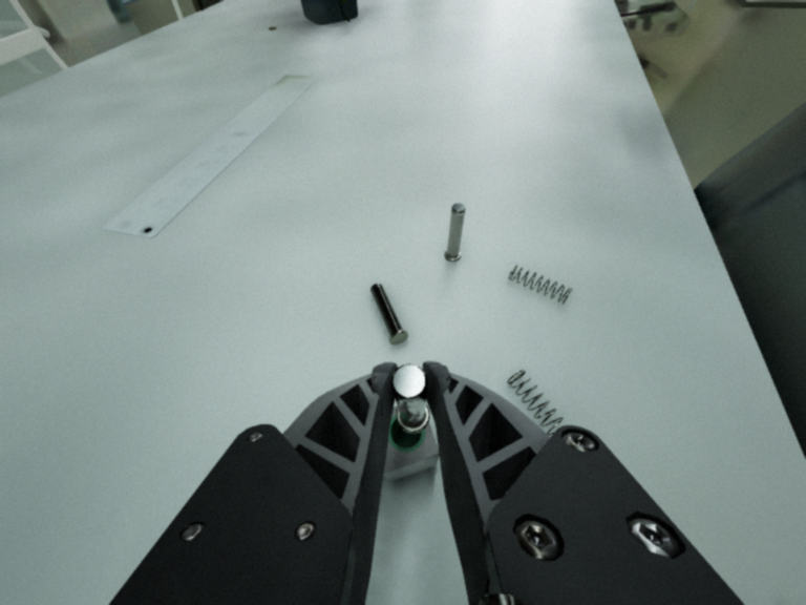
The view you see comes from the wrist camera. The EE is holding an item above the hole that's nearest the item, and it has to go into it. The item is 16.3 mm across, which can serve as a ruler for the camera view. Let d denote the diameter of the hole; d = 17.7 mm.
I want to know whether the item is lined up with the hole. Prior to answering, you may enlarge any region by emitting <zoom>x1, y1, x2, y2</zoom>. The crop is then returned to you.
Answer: <zoom>350, 350, 470, 470</zoom>
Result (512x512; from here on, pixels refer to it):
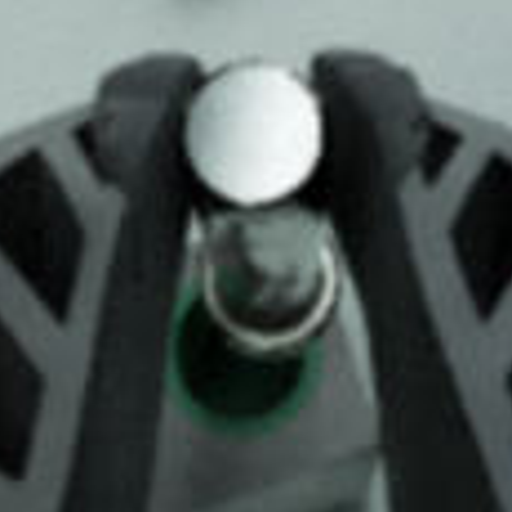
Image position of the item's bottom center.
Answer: [269, 280]
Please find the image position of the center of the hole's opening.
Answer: [240, 347]
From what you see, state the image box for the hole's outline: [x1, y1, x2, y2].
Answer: [174, 279, 306, 420]
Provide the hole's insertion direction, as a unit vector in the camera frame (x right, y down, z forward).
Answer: [0.04, 0.58, 0.81]
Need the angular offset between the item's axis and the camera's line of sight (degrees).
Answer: 10 degrees
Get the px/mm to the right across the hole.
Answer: 7.5
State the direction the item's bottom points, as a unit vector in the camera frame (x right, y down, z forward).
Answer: [0.05, 0.50, 0.86]
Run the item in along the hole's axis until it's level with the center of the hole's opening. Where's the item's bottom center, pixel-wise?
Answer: [272, 348]
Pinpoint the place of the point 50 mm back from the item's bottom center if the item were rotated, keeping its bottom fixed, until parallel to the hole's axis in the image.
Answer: [261, 107]
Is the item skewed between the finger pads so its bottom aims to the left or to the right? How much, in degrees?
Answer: right, 1 degree
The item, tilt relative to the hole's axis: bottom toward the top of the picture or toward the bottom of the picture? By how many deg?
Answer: up, 5 degrees
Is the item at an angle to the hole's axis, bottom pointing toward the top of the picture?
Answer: yes
